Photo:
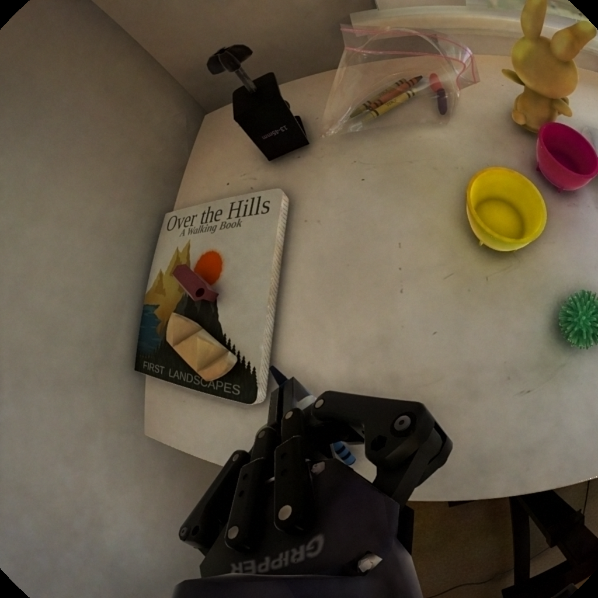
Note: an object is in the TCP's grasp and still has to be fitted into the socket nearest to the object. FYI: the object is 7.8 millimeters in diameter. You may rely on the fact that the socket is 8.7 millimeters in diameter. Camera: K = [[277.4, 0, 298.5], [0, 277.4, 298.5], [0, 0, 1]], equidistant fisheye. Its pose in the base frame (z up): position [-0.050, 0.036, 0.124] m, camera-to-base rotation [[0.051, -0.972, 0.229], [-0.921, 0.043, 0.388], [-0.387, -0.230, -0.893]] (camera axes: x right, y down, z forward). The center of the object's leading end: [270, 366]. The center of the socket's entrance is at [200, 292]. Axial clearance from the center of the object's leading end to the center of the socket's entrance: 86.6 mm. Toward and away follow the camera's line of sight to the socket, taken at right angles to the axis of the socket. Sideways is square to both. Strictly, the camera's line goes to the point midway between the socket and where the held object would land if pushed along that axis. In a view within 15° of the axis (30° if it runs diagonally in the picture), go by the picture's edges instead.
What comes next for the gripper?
Tilt the object's tail end 9° toward the top of the picture and 22° to the near side, pivoting on its leading end. Shift the object 2.0 mm toward the top of the picture. Then push it straight in.
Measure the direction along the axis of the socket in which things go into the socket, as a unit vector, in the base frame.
[0.59, 0.81, 0.00]
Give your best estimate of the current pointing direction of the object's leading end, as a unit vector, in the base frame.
[0.75, 0.59, 0.31]
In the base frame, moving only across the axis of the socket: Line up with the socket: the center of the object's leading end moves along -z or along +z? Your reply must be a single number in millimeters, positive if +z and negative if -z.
-0.7
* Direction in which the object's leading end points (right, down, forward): [-0.62, -0.77, 0.12]
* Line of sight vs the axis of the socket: 47°
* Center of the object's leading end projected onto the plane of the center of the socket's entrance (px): [198, 294]
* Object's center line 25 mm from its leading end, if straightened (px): [298, 392]
